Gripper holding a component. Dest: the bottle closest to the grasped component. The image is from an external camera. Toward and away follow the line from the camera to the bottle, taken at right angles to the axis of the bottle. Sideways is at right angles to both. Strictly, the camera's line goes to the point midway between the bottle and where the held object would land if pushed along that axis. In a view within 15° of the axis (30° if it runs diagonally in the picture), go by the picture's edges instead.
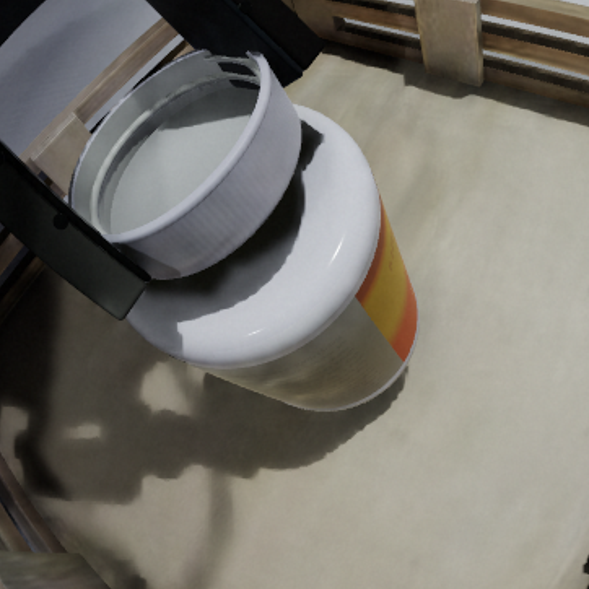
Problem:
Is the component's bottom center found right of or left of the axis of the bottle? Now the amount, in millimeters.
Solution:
0.7 mm right

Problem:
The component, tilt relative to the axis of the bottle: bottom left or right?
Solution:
right

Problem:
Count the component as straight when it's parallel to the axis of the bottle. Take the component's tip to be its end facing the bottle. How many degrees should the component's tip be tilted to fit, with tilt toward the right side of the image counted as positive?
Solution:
-4.8°

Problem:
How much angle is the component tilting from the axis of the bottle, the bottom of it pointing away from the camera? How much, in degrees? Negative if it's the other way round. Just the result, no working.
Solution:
-9.4

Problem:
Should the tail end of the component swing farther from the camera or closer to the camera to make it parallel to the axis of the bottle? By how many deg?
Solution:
9.4 degrees closer
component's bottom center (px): (198, 174)
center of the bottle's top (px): (218, 204)
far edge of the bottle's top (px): (163, 134)
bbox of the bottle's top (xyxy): [103, 98, 361, 345]
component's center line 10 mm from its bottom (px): (162, 135)
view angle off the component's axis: 56.0 degrees
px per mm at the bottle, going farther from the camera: 4.2

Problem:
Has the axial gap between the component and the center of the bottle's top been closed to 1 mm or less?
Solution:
no
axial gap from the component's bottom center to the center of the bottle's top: 7.7 mm
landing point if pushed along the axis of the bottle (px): (218, 198)
